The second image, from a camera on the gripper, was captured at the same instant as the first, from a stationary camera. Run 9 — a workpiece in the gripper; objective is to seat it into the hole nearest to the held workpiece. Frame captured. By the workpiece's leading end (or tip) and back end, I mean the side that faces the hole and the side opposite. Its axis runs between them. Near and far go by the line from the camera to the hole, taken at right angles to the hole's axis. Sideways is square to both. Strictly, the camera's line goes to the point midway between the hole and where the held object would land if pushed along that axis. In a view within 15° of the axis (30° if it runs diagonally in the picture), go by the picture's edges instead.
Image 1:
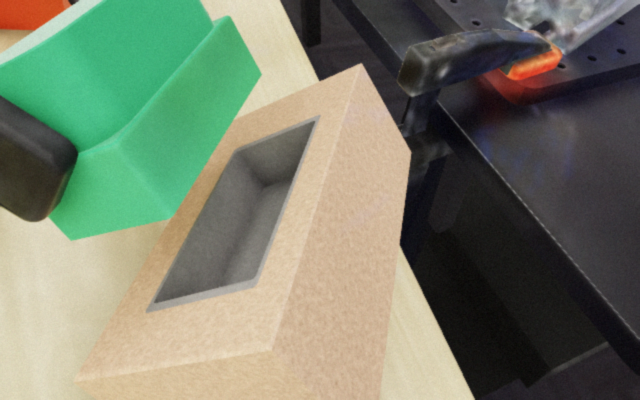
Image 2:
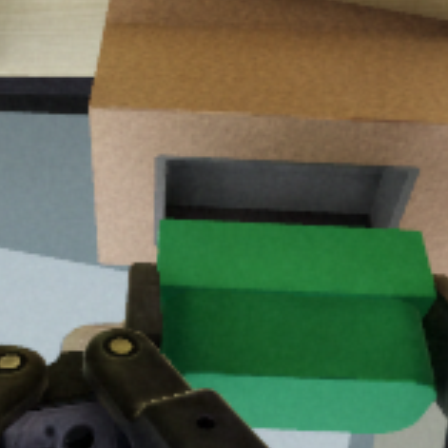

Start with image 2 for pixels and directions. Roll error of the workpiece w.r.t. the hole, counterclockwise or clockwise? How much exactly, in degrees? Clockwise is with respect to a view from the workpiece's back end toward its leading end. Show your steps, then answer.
Across its leading end, its midline runs from (157, 257) to (403, 267)
Matched to the hole, that would run from (157, 257) to (403, 267)
So it's rolled about 0°
=> 0°
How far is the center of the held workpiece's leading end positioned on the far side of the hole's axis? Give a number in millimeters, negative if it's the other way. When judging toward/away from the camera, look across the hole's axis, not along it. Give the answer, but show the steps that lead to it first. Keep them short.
Image 2: leading end at (280, 262), hole at (278, 209)
Image 1: leading end at (177, 147), hole at (243, 202)
Let g be the gap along the axis, d the offset away from image 2's camera, and s the offset to the right in image 2
s ≈ -0.9 mm
In image 2 it looks 13.5 mm out along the axis: 0.7 g + 0.71 d = 13.5
In image 1 it looks 21.8 mm out along the axis: 0.91 g - 0.2 d + 0.37 s = 21.8
Solving: g = 23.4 mm, d = -4.1 mm
=> -4.1
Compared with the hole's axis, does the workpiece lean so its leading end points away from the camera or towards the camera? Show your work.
Leading end at (280, 262)
30 mm back along its center line: (289, 369)
If it were straight, that would be at (290, 362)
The difference has a component of 7.4 px away from the camera
At about 2.43 px/mm, that's 7.4 / 2.43 = 3.0 mm
Its back end leans asin(3.0 / 30) = 6° that way, so its leading end points towards the camera
=> towards
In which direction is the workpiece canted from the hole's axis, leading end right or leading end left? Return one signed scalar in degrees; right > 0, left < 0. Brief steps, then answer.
Leading end at (280, 262)
30 mm back along its center line: (289, 369)
If it were straight, that would be at (290, 362)
The difference has a component of 1.5 px left
At about 4.46 px/mm, that's 1.5 / 4.46 = 0.3 mm
Its back end leans asin(0.3 / 30) = 1° that way, so its leading end points right
=> 1
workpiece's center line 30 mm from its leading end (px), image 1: (104, 44)
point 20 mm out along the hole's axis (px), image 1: (199, 148)
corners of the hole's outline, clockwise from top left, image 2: (165, 159), (409, 170), (378, 254), (162, 243)
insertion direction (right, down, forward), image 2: [0.04, -0.73, 0.69]
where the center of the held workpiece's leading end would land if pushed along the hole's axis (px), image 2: (274, 199)
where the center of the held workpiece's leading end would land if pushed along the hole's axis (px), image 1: (230, 209)
